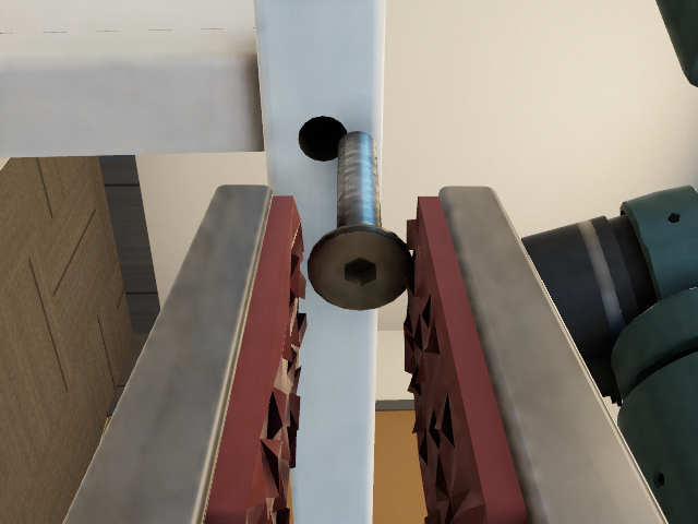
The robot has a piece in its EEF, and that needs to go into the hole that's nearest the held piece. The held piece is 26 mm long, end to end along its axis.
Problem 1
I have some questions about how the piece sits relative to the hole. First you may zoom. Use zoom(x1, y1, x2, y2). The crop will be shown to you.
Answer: zoom(240, 50, 460, 270)
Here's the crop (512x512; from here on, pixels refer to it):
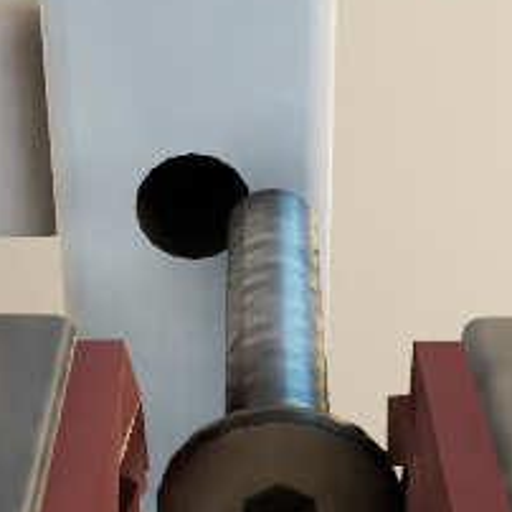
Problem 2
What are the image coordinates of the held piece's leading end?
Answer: (272, 223)
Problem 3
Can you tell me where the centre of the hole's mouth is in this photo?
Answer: (193, 207)
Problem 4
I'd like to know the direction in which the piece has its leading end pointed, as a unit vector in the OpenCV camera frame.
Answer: [0.00, -0.60, 0.80]
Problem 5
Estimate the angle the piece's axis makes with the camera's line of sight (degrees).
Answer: 28
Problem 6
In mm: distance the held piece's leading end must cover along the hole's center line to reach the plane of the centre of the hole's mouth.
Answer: 2.6 mm
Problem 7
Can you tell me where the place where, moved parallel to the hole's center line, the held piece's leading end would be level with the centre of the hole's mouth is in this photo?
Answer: (270, 201)
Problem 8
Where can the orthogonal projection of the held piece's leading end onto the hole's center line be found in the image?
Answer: (193, 229)
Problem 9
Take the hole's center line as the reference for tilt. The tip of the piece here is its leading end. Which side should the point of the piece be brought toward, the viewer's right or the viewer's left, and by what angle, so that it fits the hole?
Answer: The viewer's left, 2°
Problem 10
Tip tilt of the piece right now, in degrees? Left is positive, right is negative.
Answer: -2°
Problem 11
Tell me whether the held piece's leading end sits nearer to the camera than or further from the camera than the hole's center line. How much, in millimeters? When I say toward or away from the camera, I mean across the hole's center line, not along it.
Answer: 0.2 mm nearer
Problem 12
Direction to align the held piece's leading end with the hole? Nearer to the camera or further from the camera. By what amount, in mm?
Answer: 0.2 mm further
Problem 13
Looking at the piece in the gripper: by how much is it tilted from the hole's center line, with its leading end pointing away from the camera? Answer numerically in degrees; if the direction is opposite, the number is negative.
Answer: 0
